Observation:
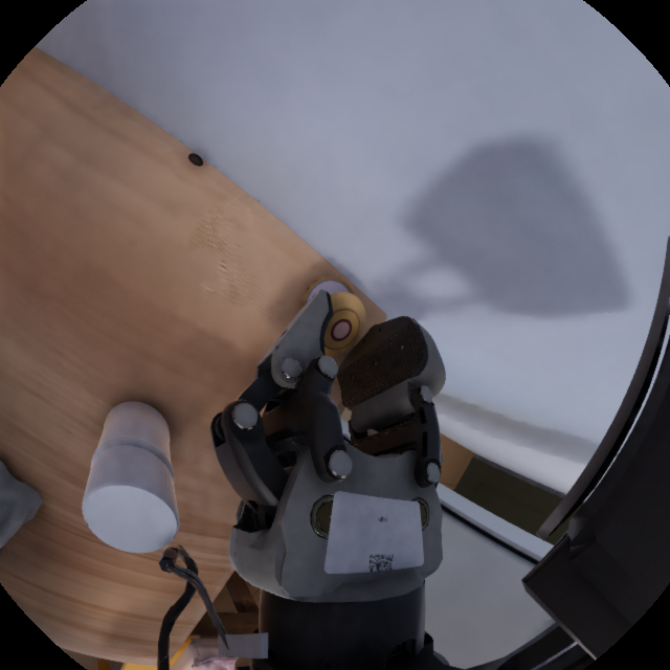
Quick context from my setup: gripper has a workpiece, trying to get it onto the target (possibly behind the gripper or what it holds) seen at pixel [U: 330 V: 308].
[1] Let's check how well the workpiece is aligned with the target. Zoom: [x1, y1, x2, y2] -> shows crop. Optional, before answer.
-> [230, 220, 390, 380]
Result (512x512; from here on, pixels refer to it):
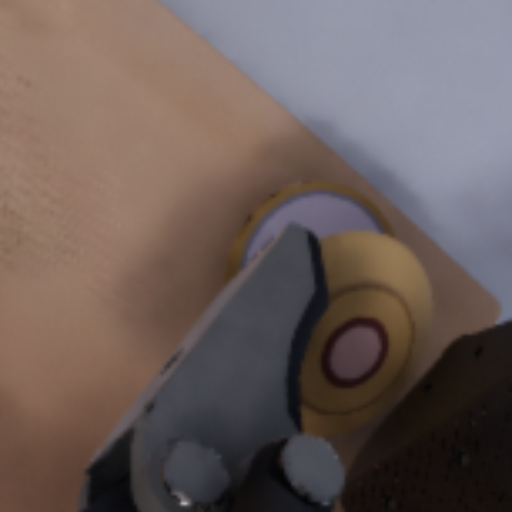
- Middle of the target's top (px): (320, 282)
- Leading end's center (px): (338, 339)
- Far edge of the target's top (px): (400, 299)
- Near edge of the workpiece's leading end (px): (240, 323)
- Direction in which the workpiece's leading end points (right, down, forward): [-0.49, -0.44, 0.75]
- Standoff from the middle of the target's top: 19.9 mm
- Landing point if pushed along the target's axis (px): (280, 324)
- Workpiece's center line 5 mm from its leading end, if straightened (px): (355, 343)

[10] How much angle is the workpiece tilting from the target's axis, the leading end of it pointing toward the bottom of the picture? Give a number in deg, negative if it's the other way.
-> -16

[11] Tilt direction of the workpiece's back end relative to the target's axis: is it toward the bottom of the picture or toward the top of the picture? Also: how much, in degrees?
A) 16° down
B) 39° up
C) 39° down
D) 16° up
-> A

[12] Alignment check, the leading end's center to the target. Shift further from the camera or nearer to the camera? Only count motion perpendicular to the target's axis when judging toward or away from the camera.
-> Further

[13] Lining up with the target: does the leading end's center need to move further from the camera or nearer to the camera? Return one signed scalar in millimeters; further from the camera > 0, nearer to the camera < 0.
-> +6.8
